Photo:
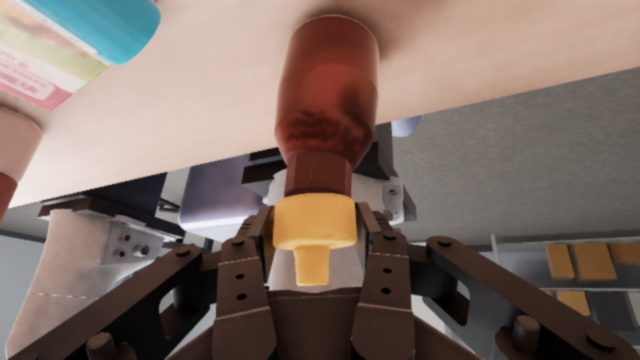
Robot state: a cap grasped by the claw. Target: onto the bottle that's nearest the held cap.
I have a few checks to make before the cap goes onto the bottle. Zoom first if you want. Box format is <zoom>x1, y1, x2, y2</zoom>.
<zoom>240, 130, 390, 280</zoom>
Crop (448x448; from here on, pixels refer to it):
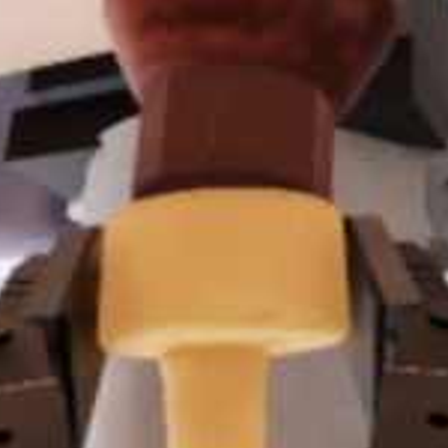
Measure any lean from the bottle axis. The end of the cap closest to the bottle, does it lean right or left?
It leans left.
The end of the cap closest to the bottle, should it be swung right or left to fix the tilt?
It should be swung right.
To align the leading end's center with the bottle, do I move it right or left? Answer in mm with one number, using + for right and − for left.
1
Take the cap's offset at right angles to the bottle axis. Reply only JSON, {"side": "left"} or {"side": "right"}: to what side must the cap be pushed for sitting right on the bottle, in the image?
{"side": "right"}
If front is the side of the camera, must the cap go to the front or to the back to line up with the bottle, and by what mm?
To the back, 3 mm.
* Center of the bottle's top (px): (229, 206)
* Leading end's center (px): (223, 218)
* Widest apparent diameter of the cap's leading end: 236 px
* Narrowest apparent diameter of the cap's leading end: 59 px
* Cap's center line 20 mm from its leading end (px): (228, 338)
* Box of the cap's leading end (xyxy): [105, 184, 341, 245]
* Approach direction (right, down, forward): [0.06, -0.91, 0.41]
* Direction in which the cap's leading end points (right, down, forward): [-0.04, -0.95, 0.32]
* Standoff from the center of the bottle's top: 4 mm
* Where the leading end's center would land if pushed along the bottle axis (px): (225, 199)
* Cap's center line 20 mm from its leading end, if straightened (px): (215, 335)
